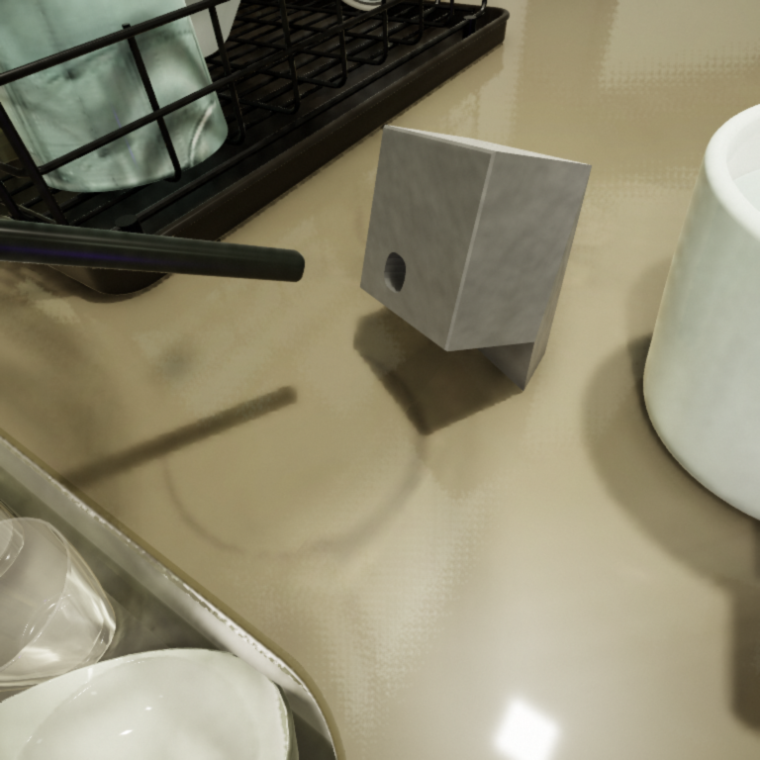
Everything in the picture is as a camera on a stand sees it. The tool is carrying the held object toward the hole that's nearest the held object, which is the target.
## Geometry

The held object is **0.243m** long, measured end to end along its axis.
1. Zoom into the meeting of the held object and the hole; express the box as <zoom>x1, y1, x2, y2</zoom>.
<zoom>140, 90, 440, 390</zoom>
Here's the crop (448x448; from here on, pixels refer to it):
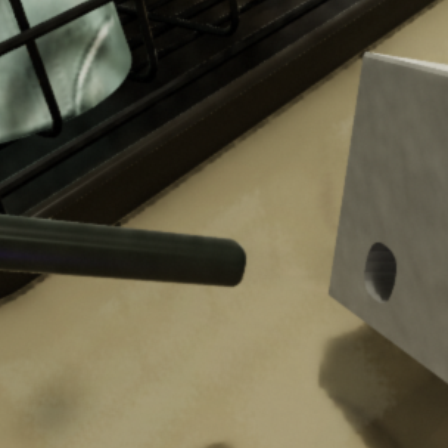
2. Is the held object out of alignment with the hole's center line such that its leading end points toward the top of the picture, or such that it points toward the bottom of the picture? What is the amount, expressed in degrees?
Down, 5°
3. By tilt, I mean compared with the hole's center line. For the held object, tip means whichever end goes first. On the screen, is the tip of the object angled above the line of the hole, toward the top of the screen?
No
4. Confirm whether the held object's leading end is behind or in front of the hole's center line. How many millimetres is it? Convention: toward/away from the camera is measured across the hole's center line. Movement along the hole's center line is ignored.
Behind, 4 mm
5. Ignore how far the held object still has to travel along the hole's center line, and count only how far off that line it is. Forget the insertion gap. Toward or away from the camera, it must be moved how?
Toward the camera
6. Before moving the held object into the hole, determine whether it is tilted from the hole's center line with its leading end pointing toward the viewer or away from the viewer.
Away
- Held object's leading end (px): [239, 263]
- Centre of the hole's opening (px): [379, 272]
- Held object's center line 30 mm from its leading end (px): [56, 247]
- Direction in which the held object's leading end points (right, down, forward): [0.82, -0.04, 0.57]
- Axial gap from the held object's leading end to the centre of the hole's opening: 26 mm
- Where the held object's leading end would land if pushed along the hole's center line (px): [368, 263]
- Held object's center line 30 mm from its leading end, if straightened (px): [55, 264]
